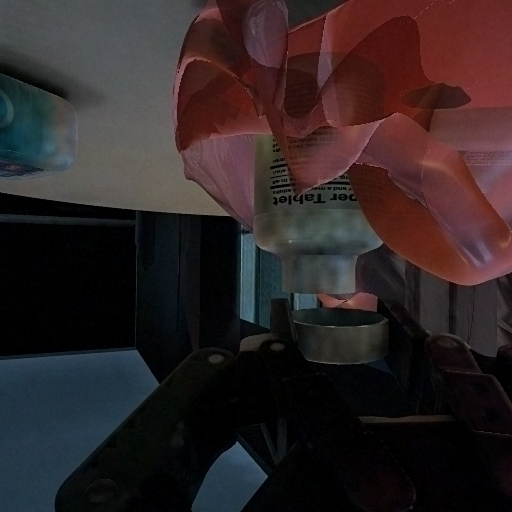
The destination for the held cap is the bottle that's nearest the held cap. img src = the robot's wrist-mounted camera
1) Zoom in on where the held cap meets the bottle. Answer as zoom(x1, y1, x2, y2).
zoom(230, 220, 460, 450)
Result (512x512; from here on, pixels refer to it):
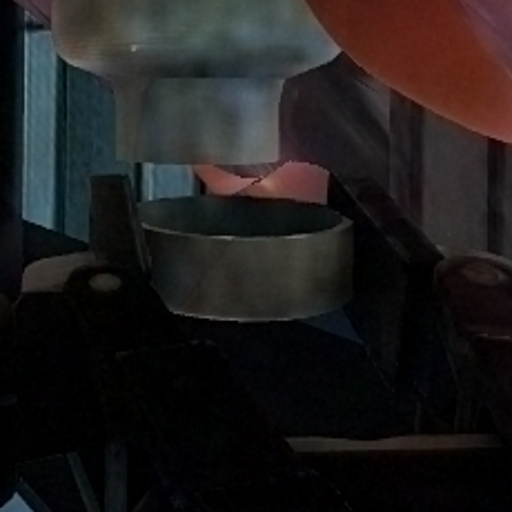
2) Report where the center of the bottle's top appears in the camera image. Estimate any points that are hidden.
(196, 159)
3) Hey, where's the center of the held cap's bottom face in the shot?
(235, 214)
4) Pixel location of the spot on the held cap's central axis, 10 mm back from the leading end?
(235, 271)
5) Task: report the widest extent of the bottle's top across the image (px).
161 px
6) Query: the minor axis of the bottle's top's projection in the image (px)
11 px
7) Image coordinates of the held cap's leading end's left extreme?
(122, 211)
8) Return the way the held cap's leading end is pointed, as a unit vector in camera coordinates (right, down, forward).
[-0.01, -1.00, -0.05]
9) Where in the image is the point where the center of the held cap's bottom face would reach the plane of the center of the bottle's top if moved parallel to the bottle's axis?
(235, 165)
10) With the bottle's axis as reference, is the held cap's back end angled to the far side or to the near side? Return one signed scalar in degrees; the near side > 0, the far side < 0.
-4.0
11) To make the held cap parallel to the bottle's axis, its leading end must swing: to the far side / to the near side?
Far side
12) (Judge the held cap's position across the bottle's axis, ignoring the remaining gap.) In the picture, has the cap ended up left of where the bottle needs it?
No
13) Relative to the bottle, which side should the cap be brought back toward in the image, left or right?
Left
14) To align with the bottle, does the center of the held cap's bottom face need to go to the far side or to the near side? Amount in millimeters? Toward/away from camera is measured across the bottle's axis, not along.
Can't tell exactly from this view: somewhere between 3.0 mm to the far side and 28.0 mm to the far side. A closer look or another angle would help.
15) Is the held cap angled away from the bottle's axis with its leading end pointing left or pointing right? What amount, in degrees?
Right, 0.1°
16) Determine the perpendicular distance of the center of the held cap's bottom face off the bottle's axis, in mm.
17.0 mm
